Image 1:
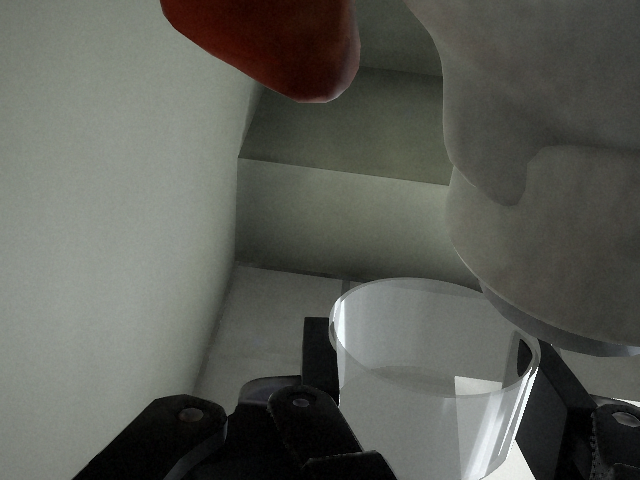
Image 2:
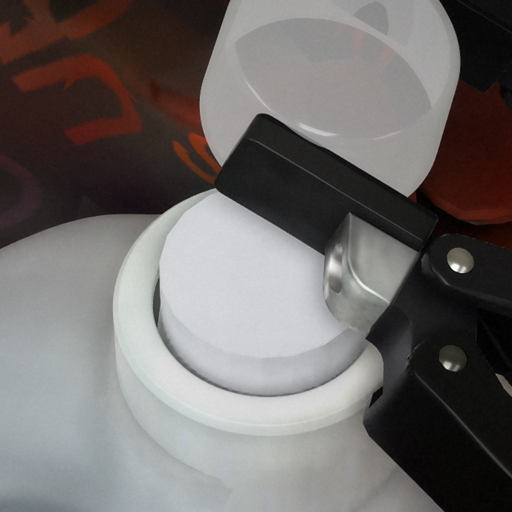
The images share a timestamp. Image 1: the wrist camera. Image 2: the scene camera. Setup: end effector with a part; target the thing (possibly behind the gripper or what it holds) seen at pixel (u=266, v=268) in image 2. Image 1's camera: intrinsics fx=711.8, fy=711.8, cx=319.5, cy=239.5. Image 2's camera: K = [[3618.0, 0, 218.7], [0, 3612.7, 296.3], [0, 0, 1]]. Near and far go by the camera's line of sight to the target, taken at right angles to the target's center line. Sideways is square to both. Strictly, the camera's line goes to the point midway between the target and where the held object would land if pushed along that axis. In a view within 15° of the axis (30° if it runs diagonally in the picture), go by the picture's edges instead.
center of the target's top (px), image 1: (572, 286)
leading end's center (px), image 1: (433, 329)
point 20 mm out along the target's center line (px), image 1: (545, 354)
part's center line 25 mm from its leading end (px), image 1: (417, 418)
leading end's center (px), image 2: (320, 116)
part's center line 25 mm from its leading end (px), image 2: (344, 44)
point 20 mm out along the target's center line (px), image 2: (267, 206)
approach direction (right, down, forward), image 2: [0.00, 0.56, 0.83]
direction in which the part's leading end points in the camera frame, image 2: [-0.15, 0.48, 0.86]
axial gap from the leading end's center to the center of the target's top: 0.0158 m
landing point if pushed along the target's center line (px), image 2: (318, 166)
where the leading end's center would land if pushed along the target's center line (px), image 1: (447, 273)

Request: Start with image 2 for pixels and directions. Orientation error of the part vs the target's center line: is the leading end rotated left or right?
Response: left

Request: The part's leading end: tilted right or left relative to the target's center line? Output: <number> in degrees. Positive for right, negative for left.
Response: -8.8

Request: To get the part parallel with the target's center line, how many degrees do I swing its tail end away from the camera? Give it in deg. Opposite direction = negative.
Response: 4.9

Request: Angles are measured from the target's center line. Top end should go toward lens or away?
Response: away

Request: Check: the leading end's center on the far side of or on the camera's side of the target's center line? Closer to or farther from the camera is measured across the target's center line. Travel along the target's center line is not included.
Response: far side
